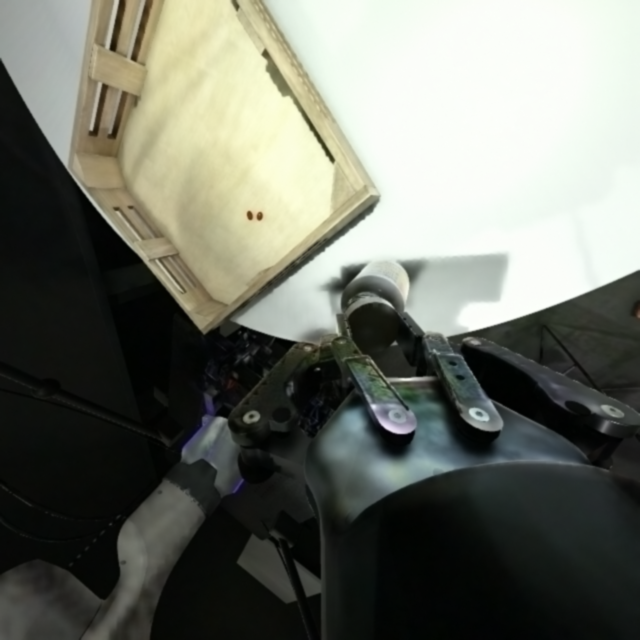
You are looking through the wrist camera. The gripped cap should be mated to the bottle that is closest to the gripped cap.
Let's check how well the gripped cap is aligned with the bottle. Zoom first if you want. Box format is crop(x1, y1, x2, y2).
crop(320, 250, 430, 360)
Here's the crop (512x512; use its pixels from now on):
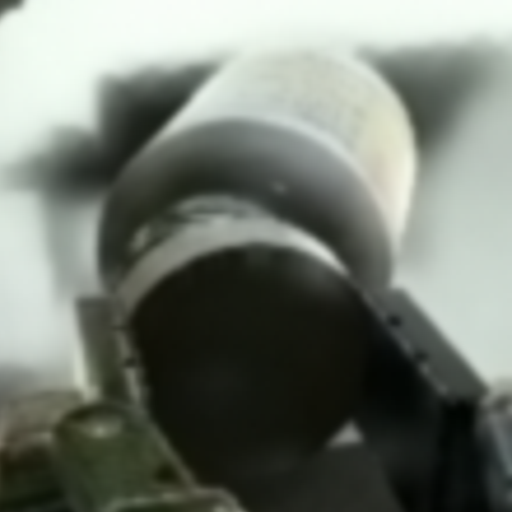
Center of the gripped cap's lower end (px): (230, 336)
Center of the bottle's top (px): (204, 323)
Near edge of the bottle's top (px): (247, 238)
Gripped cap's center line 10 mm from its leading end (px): (244, 364)
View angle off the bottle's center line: 29 degrees
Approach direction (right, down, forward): [0.39, -0.43, 0.82]
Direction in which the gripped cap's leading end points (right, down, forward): [-0.01, -0.41, 0.91]
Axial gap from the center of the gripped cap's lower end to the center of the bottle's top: 10.5 mm
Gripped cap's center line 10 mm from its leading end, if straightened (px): (216, 365)
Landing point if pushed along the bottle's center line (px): (243, 309)

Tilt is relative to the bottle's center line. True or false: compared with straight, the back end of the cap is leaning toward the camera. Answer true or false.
true

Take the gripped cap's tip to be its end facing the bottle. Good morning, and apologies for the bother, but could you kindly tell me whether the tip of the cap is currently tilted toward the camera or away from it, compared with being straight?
Away

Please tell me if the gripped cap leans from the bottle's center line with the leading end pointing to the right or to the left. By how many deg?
Left, 21 degrees

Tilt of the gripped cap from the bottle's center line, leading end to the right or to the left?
Left

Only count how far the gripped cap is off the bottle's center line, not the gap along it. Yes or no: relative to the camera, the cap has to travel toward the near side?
No

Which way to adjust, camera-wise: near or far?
Far.
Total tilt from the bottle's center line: 24 degrees
